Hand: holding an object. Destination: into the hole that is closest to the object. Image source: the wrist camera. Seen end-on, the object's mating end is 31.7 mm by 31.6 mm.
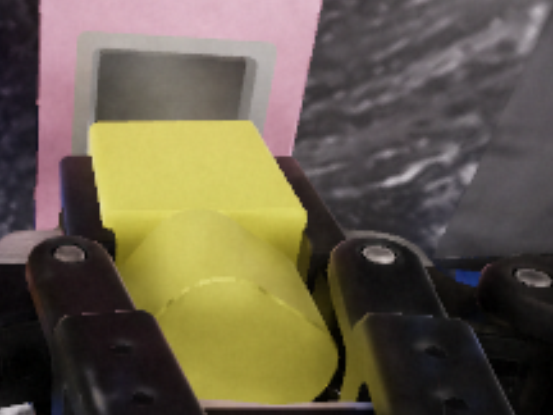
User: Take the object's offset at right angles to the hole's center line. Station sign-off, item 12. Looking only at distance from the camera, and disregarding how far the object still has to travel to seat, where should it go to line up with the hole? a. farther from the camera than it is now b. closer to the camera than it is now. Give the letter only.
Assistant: b

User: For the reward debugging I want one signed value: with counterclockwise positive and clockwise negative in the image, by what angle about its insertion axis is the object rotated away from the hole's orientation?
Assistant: 2°

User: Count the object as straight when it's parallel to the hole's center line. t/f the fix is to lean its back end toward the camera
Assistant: false

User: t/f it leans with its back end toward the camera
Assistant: true

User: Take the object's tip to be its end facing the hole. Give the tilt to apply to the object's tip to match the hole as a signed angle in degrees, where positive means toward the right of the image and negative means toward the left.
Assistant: +9°

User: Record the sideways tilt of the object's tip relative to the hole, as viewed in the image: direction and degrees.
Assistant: Left, 9°

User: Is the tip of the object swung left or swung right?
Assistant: It's swung left.
